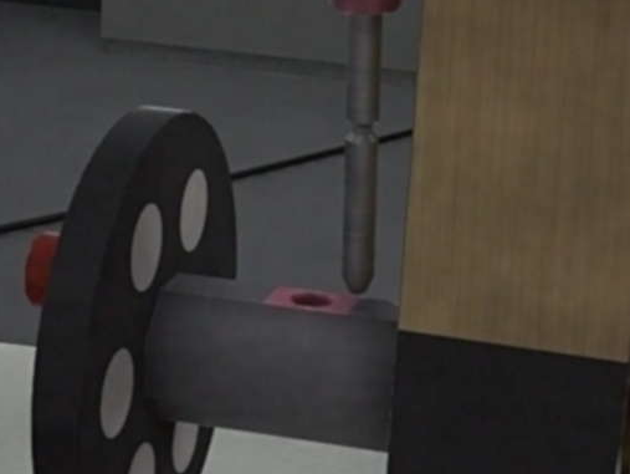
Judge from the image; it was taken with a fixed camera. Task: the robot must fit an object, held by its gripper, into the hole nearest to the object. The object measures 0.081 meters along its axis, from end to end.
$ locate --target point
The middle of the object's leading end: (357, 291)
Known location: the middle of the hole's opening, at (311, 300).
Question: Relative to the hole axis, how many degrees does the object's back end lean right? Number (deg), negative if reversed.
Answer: -2
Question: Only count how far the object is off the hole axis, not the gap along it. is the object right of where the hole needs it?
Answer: yes
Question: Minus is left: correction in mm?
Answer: -8 mm
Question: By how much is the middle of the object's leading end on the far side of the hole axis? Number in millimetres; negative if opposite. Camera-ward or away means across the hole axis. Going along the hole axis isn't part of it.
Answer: 0
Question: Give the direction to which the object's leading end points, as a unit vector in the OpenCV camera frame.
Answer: [-0.03, 0.91, 0.41]
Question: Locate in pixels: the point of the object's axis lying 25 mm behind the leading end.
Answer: (361, 166)
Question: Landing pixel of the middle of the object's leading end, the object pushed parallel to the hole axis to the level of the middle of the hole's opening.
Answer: (356, 303)
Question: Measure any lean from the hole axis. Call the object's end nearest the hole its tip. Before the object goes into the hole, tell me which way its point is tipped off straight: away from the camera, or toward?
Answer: Away
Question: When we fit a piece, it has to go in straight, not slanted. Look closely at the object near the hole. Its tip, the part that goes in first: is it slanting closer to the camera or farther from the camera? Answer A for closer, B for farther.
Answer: B
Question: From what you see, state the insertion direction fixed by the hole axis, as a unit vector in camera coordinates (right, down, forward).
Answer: [-0.07, 0.95, 0.29]
